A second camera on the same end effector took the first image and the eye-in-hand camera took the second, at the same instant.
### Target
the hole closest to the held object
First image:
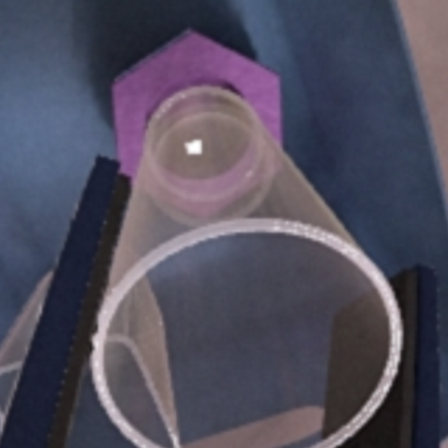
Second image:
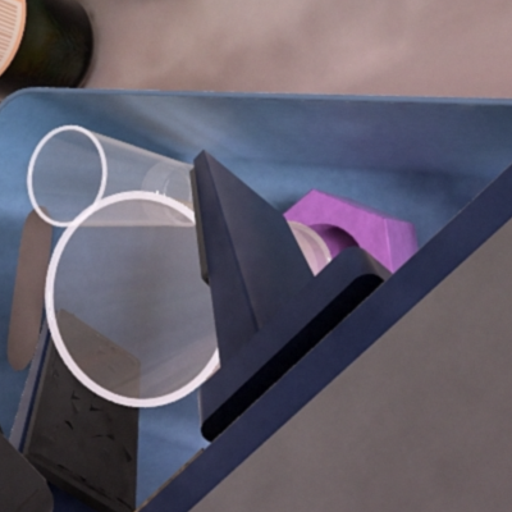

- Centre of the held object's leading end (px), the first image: (204, 144)
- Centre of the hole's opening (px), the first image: (198, 127)
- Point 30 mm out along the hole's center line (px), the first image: (204, 143)
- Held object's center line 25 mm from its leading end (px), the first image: (210, 174)
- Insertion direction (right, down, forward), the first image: [-0.09, -0.25, 0.96]
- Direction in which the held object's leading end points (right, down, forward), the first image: [-0.09, -0.37, 0.92]
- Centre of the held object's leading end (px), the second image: (286, 269)
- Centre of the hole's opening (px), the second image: (321, 269)
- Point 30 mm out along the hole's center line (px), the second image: (289, 269)
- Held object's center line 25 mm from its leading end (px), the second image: (261, 274)
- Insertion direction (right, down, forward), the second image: [0.47, 0.09, 0.88]
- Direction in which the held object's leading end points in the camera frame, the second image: [0.37, 0.04, 0.93]
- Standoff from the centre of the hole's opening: 32.4 mm
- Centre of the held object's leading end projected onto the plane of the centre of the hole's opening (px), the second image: (321, 269)
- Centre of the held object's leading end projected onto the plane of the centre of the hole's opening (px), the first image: (198, 126)

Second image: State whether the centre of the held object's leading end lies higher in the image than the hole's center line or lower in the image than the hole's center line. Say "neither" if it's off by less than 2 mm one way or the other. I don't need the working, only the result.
neither

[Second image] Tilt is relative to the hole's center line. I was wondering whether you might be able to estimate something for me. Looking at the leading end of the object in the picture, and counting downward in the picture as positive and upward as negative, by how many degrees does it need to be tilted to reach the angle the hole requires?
+3°

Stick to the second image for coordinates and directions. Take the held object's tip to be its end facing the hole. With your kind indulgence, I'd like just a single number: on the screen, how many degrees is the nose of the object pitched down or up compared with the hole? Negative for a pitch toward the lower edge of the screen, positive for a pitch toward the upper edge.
+3°

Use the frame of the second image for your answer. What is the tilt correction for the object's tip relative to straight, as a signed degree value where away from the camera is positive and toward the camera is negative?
-7°

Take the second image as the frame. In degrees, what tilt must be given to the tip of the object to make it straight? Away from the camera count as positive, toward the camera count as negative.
-7°

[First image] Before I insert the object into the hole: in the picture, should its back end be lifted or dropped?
Lifted
